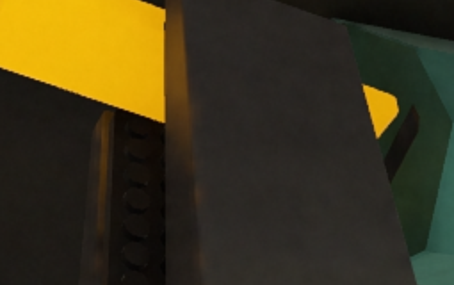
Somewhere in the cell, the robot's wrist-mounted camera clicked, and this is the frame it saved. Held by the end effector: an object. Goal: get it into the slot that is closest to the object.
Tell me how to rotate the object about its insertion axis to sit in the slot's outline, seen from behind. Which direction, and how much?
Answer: Counterclockwise, 7 degrees

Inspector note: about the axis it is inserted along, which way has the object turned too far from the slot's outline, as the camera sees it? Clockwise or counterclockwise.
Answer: clockwise

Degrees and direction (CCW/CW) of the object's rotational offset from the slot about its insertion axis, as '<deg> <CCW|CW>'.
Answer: 7 CW

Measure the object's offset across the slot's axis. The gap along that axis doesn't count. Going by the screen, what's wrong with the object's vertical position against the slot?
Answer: It's high

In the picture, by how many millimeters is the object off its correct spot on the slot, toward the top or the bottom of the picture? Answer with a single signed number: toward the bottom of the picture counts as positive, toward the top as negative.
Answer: -2.2 mm

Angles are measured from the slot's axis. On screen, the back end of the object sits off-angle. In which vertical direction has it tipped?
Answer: Up
